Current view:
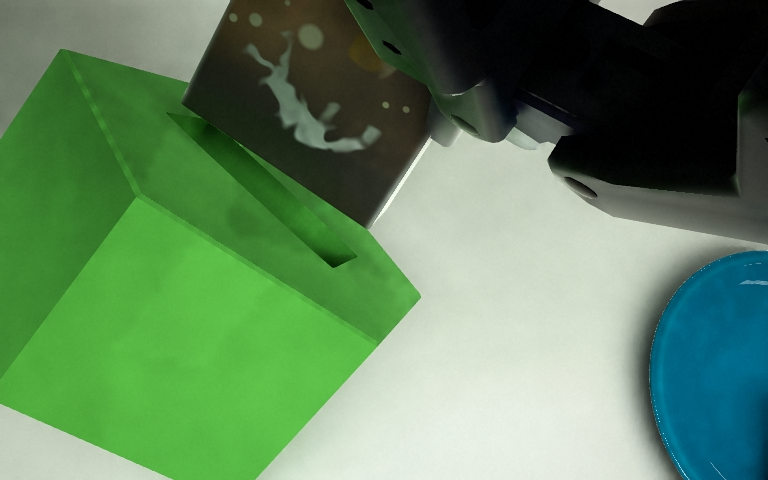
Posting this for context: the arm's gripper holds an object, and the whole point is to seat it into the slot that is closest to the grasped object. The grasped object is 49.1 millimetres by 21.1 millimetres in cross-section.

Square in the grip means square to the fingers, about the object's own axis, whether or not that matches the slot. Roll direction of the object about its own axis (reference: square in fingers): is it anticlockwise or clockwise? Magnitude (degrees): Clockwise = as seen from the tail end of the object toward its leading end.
Anticlockwise, 1°
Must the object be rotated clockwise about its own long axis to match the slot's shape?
Yes
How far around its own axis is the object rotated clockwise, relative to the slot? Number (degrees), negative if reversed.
-7
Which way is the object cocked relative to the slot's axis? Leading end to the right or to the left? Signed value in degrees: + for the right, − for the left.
8
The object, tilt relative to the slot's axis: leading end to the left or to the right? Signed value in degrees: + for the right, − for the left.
8
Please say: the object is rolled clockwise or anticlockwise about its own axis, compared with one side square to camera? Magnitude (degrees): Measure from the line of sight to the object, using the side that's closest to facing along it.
Clockwise, 12°
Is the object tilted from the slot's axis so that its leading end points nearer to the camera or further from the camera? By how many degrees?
Further, 4°
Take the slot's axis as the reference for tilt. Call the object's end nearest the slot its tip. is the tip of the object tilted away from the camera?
yes
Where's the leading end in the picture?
[288, 160]
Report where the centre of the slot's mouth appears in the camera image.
[266, 187]
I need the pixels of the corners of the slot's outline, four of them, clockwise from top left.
[162, 111], [212, 120], [359, 255], [331, 269]
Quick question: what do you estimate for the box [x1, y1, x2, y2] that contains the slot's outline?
[162, 111, 359, 269]
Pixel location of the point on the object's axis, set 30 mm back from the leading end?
[355, 44]
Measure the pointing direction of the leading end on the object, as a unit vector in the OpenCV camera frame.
[-0.53, 0.79, 0.31]
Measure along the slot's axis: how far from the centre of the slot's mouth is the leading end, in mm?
8.2 mm
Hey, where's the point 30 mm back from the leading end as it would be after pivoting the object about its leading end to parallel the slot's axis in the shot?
[372, 56]
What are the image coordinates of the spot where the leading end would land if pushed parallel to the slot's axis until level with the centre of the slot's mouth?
[266, 187]
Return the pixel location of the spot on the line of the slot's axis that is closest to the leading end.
[288, 161]
